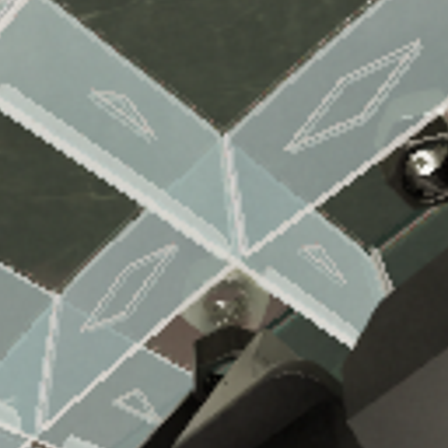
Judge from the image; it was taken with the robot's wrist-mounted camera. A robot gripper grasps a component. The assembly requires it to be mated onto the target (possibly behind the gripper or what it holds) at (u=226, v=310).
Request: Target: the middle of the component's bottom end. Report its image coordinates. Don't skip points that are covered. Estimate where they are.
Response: [229, 354]

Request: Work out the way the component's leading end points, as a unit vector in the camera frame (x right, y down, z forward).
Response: [-0.14, -0.66, 0.74]

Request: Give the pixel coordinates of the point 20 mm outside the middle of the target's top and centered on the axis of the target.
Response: [232, 360]

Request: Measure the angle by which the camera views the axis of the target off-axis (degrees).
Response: 43°

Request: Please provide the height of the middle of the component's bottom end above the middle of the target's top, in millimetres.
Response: 15.7 mm

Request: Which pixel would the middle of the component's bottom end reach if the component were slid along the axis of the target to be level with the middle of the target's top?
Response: [225, 315]

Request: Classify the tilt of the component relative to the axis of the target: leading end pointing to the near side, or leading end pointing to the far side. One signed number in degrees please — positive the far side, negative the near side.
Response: 3

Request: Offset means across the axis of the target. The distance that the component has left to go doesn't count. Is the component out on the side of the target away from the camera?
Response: Yes

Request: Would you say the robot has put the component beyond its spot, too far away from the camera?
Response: Yes
